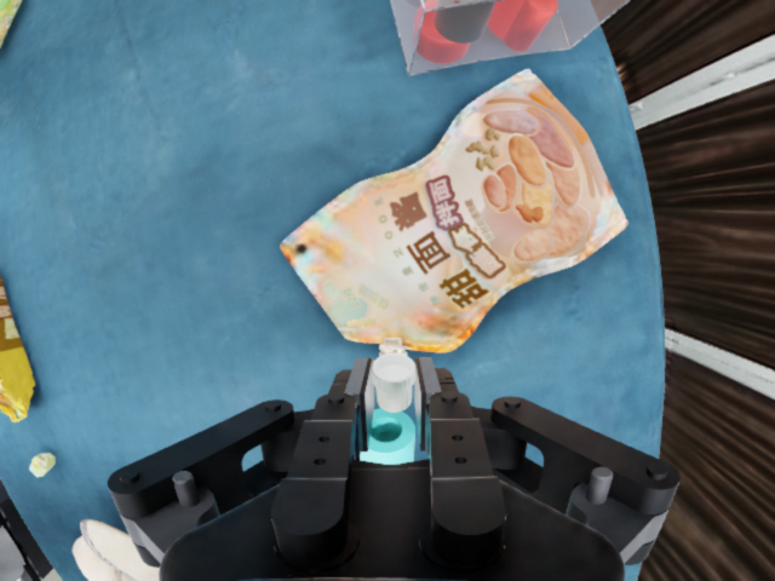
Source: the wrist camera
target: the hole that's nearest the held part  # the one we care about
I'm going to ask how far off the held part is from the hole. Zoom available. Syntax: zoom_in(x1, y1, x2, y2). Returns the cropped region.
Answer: zoom_in(310, 360, 460, 510)
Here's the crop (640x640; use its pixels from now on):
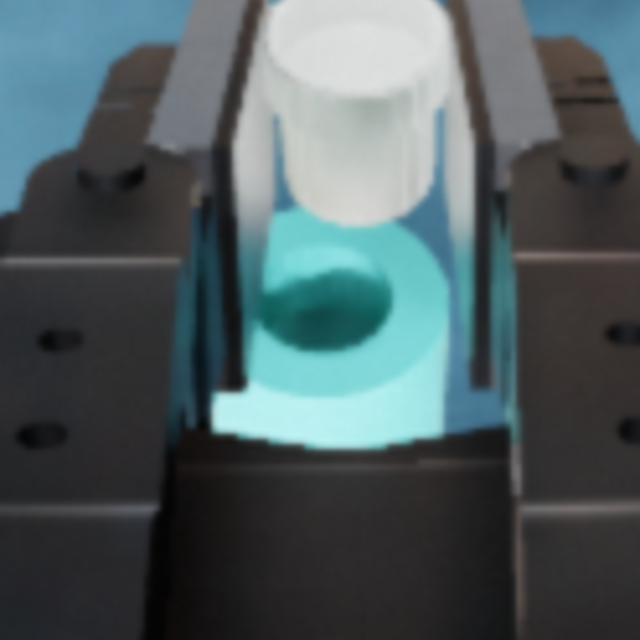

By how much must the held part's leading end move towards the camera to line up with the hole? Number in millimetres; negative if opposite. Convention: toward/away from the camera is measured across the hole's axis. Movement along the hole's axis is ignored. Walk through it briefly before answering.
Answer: Leading end at (359, 173), hole at (322, 298)
Gap along the axis ≈ 23.4 mm
Pushed straight in, it lands at (360, 317)
Its miss has a component of 19.7 px closer to the camera
Scale that way ≈ 7.14 px/mm
Offset = 19.7 / 7.14 = 2.8 mm
=> -2.8

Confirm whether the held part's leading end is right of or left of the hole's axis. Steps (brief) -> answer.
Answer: Leading end at (359, 173), hole at (322, 298)
Gap along the axis ≈ 23.4 mm
Pushed straight in, it lands at (360, 317)
Its miss has a component of 37.4 px right
Scale that way ≈ 9.25 px/mm
Offset = 37.4 / 9.25 = 4.0 mm
=> Right

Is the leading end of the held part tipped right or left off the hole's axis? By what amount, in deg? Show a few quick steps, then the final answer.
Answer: Leading end at (359, 173)
10 mm back along its center line: (357, 101)
If it were straight, that would be at (359, 101)
The difference has a component of 1.7 px left
At about 10.63 px/mm, that's 1.7 / 10.63 = 0.2 mm
Its rear end leans asin(0.2 / 10) = 1° that way, so its leading end points right
=> Right, 1°

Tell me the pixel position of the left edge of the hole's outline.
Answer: (252, 298)

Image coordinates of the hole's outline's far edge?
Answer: (322, 245)

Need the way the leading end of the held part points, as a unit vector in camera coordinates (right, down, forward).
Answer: [0.03, 0.86, 0.52]
